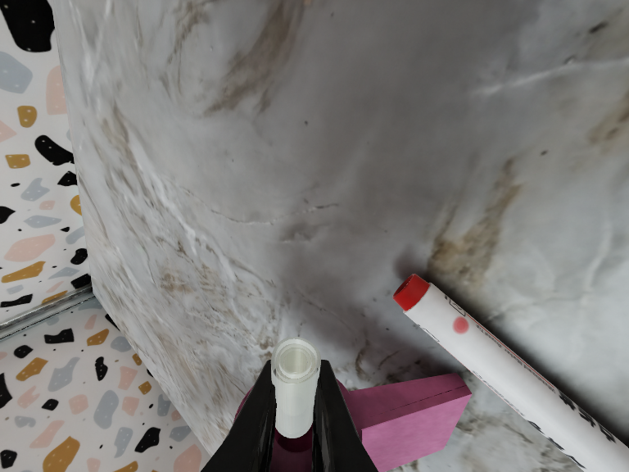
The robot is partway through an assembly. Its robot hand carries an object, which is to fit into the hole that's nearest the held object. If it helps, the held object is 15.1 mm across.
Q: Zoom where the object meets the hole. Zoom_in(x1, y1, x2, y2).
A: zoom_in(180, 262, 390, 472)
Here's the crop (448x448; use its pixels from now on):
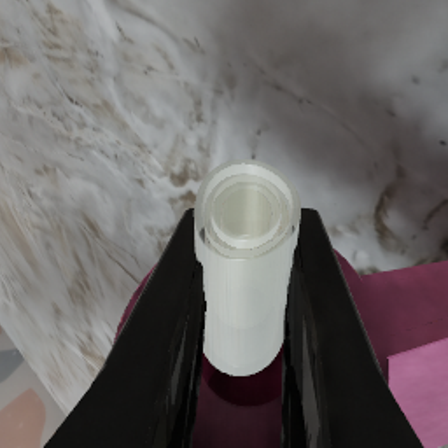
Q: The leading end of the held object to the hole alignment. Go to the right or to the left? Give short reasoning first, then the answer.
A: Leading end at (242, 324), hole at (251, 341)
Gap along the axis ≈ 2.3 mm
Pushed straight in, it lands at (242, 331)
Its miss has a component of 8.8 px to the left
Scale that way ≈ 5.76 px/mm
Offset = 8.8 / 5.76 = 1.5 mm
So: right
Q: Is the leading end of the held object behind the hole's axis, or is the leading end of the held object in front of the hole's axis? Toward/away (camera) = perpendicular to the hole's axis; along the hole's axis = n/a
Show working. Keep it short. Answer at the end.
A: Leading end at (242, 324), hole at (251, 341)
Gap along the axis ≈ 2.3 mm
Pushed straight in, it lands at (242, 331)
Its miss has a component of 10.3 px away from the viewer
Scale that way ≈ 6.24 px/mm
Offset = 10.3 / 6.24 = 1.7 mm
So: behind
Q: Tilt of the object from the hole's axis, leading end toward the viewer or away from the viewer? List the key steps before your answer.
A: If it were straight, the object would be seen about 28° from end-on
It's seen about 22° from end-on
Its rear end leans 28 - 22 = 6° toward the viewer, so its leading end points away from the viewer
So: away
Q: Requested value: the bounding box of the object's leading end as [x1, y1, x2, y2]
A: [198, 278, 285, 376]
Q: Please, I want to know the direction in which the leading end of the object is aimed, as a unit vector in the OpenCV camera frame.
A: [-0.06, 0.83, 0.55]
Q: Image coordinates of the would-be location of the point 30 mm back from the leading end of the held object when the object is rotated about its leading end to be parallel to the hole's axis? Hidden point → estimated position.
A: (241, 209)
